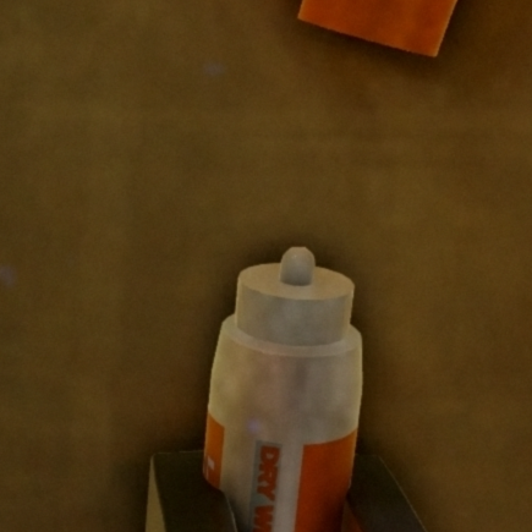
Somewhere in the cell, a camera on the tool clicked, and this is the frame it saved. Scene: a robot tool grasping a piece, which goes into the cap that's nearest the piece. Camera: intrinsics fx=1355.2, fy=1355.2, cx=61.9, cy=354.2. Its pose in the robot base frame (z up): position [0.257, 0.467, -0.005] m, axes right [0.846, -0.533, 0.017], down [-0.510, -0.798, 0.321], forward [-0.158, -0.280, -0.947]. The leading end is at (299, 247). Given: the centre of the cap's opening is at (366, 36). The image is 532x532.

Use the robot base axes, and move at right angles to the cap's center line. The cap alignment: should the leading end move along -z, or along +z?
-z

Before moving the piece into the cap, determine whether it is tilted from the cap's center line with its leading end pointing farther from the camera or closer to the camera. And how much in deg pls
closer, 6°

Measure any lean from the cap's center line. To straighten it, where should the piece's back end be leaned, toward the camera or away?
It should be leaned toward the camera.

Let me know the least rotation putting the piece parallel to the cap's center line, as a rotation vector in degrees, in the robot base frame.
[-2, 2, -13]

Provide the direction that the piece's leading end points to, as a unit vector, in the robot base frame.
[0.56, 0.83, 0.06]

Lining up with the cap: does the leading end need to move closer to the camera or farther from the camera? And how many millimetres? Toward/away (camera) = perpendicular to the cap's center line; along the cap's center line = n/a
Hard to tell from this view: probably between 6.0 mm closer and 9.0 mm farther. A closer look or another angle would help.

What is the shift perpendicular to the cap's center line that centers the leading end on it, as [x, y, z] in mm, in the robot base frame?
[0.9, -0.9, -5.5]
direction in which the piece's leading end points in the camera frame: [0.03, -0.93, -0.38]
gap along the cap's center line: 23.1 mm
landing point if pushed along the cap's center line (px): (367, 39)
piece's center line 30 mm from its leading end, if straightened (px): (221, 489)
